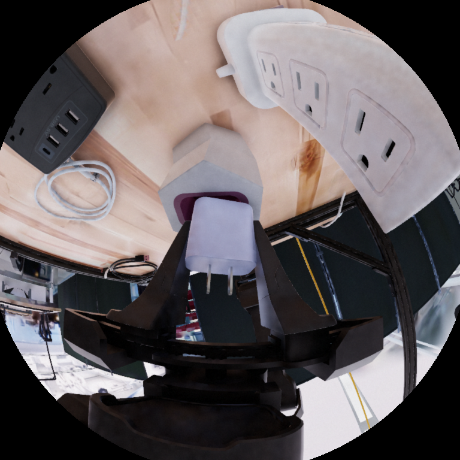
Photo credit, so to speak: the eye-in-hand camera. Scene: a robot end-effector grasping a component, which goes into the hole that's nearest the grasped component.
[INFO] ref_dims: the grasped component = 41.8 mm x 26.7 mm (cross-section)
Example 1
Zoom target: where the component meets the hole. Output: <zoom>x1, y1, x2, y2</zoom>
<zoom>160, 160, 310, 310</zoom>
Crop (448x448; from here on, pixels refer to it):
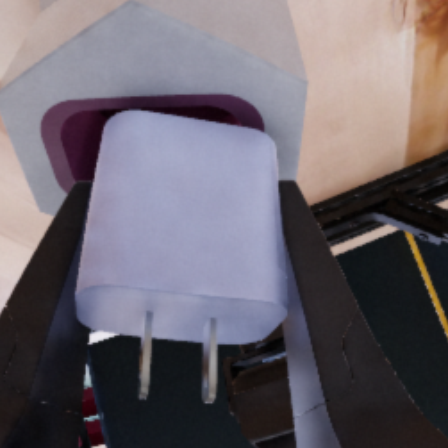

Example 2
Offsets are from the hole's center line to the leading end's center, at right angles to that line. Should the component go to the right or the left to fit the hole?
It should go to the left.

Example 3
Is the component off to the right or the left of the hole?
It's off to the right.

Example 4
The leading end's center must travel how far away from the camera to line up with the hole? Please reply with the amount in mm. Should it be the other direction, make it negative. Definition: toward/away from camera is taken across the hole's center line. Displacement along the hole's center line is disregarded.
3.3

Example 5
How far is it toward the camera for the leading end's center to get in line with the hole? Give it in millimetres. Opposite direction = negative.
-3.3

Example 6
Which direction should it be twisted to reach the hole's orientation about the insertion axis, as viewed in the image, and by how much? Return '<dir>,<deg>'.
counterclockwise,15

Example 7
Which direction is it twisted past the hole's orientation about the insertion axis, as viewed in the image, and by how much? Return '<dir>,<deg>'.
clockwise,15

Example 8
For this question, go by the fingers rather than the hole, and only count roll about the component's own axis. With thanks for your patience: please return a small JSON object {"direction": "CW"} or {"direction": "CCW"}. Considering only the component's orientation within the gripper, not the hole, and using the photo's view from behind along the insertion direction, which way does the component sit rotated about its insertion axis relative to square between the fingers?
{"direction": "CW"}

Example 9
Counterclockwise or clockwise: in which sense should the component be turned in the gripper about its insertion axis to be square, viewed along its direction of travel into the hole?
Counterclockwise

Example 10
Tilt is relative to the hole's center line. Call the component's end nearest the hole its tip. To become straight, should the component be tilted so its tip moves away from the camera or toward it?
It should be tilted so its tip moves away from the camera.

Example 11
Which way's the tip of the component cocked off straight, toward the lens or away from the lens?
Toward

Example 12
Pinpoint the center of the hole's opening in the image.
(152, 155)

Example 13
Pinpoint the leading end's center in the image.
(186, 155)

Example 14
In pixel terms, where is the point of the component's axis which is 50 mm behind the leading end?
(177, 353)

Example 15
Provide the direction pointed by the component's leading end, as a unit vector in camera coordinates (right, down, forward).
[0.01, -0.83, 0.56]

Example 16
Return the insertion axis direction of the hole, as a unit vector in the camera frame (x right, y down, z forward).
[0.01, -0.76, 0.66]

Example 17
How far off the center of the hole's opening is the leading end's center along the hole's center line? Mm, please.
2.1 mm

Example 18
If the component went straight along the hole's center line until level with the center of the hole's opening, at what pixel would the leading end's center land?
(187, 149)
